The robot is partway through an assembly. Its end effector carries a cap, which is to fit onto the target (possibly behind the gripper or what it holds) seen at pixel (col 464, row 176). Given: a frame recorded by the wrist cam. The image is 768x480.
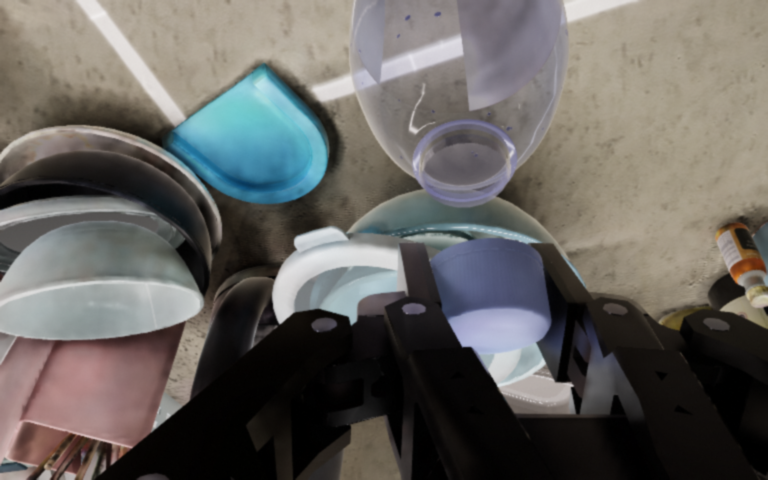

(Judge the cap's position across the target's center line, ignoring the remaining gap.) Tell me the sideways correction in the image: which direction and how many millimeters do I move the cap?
Left, 3.0 mm

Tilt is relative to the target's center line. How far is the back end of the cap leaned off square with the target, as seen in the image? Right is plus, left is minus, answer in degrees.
2°

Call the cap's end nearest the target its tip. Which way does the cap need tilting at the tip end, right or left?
Right

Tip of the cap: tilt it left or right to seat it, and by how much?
Right by 2°

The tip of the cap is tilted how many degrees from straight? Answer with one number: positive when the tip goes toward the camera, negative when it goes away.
+11°

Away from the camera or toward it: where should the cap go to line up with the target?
Toward it

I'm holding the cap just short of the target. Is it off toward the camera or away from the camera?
It's off away from the camera.

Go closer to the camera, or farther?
Closer.
